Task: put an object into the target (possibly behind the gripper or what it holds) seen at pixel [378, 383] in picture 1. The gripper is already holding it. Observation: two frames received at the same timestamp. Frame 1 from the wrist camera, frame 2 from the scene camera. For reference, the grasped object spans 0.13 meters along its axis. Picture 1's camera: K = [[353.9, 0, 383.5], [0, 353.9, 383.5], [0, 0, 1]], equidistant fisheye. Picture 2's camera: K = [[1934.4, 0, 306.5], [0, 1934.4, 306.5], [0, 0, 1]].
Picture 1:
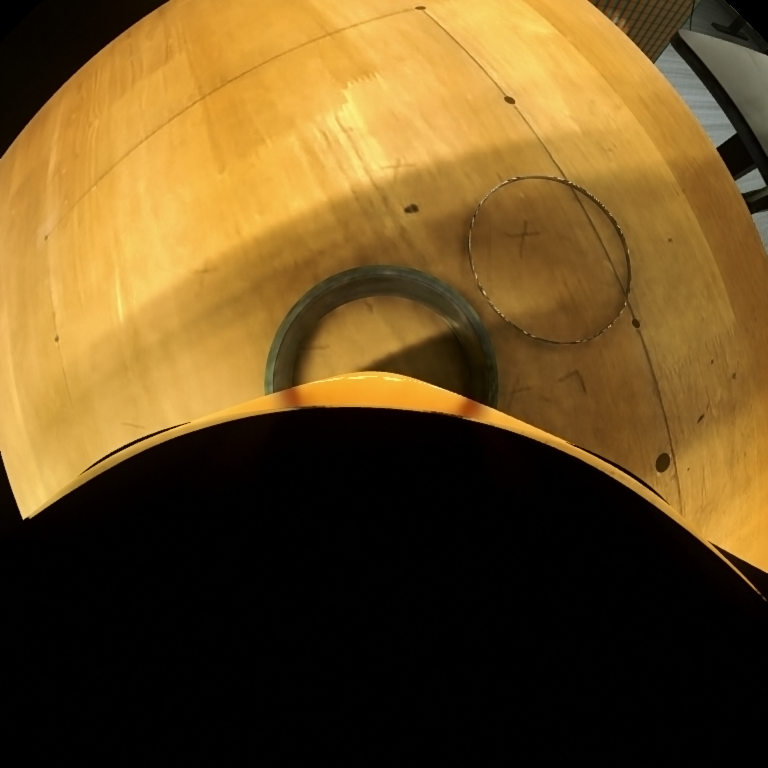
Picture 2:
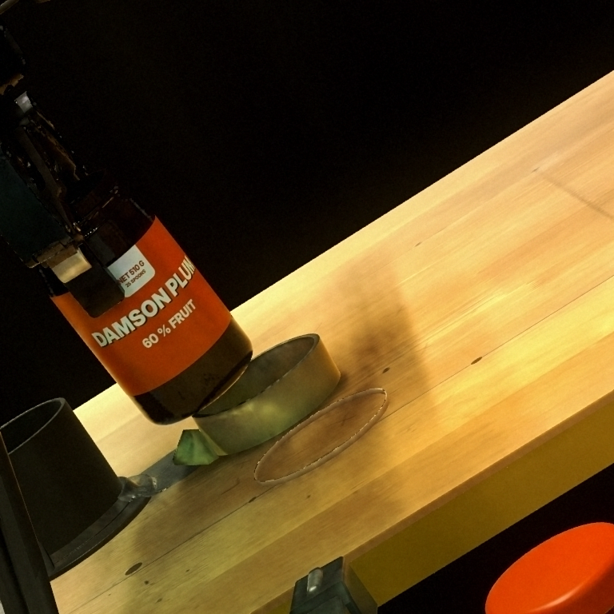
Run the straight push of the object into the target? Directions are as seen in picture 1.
No. Swing the object's rear end 5.9° to the left, pivoting on its leading end. Shift the object 1.3 mm to the right and 31.6 mm toward the top of the picture. Then slide it straight in.
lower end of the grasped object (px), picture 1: (372, 480)
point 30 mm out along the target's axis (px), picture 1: (365, 387)
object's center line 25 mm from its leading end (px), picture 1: (371, 510)
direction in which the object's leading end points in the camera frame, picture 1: [-0.02, -0.05, 1.00]
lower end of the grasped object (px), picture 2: (205, 388)
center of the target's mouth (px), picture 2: (255, 376)
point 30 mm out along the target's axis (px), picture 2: (225, 331)
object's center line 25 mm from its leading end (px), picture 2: (178, 353)
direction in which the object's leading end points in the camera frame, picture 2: [0.57, 0.77, 0.28]
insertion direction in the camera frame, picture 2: [0.53, 0.82, 0.20]
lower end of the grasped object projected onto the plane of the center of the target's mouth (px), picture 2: (211, 397)
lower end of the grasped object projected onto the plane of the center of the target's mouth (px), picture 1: (374, 475)

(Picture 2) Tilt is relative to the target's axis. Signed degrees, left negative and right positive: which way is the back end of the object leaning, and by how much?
-3.9°

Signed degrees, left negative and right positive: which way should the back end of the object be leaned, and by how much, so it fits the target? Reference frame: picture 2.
+3.9°
